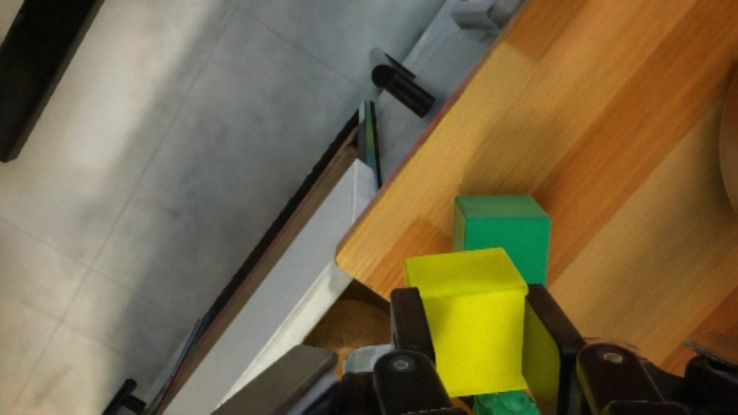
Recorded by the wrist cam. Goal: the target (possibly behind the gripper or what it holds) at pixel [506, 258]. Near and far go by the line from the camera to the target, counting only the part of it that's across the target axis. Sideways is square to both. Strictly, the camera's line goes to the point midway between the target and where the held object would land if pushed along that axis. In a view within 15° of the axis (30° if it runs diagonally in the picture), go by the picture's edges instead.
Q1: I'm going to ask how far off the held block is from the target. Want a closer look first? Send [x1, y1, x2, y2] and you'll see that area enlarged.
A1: [250, 35, 630, 415]
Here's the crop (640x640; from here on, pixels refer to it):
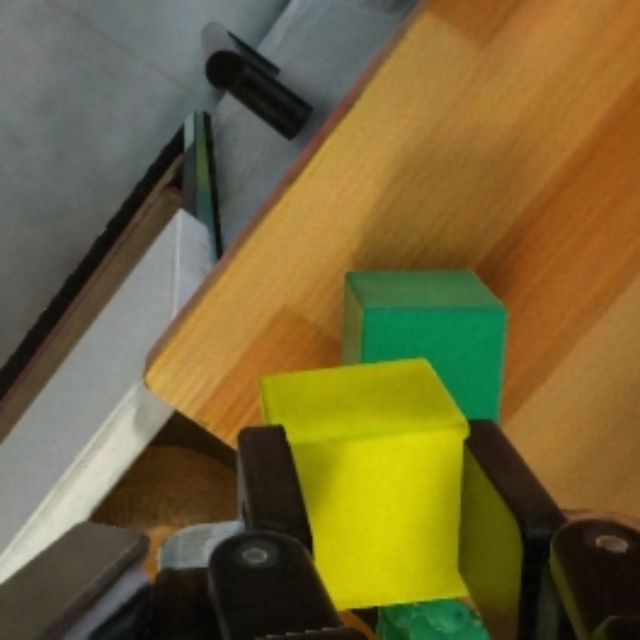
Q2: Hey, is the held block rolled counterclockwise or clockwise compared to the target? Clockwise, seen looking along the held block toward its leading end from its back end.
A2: counterclockwise
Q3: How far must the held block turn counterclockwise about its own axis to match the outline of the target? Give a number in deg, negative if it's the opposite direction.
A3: -6
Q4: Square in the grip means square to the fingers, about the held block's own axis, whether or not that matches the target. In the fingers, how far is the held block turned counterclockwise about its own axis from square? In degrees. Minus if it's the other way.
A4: +5
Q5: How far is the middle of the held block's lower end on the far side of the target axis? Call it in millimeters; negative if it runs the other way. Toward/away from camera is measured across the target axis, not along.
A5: -9.5
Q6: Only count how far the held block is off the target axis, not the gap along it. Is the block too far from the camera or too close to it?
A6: Too close to the camera, by 9.5 mm.
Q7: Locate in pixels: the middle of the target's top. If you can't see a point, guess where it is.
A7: (432, 376)
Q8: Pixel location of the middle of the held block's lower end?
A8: (347, 442)
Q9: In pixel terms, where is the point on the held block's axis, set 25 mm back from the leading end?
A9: (373, 509)
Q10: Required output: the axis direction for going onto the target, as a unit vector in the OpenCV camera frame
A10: [-0.01, -0.29, 0.96]
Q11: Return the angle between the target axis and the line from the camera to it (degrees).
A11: 24 degrees
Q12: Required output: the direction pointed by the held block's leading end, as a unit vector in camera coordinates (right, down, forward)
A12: [-0.02, -0.28, 0.96]
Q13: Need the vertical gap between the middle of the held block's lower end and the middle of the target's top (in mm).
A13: 32.1 mm
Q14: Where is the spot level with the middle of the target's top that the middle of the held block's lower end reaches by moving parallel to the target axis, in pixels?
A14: (326, 376)
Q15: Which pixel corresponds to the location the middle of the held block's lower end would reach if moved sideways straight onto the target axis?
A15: (471, 442)
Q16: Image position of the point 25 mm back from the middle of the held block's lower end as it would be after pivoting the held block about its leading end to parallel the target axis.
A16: (370, 511)
